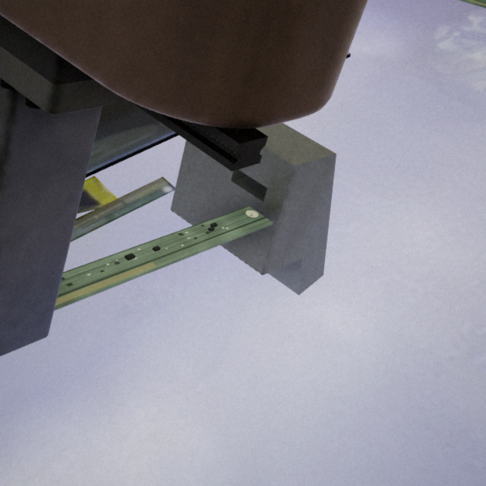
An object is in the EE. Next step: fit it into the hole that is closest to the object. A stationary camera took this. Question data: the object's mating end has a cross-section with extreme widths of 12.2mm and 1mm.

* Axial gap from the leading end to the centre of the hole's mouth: 2.7 mm

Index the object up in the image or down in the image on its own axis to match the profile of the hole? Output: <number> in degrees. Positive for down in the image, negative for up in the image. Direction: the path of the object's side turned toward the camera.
-2
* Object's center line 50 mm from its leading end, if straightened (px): (162, 248)
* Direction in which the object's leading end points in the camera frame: [0.65, -0.26, 0.71]

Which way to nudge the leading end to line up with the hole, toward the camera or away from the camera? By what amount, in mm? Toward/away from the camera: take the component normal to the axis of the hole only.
Away, 3.5 mm
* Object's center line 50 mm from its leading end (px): (163, 251)

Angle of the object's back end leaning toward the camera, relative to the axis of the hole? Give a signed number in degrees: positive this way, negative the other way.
0

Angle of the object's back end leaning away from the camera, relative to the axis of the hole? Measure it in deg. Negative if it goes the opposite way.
0
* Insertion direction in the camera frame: [0.66, -0.24, 0.71]
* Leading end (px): (260, 214)
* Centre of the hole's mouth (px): (248, 184)
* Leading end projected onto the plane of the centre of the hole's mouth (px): (265, 213)
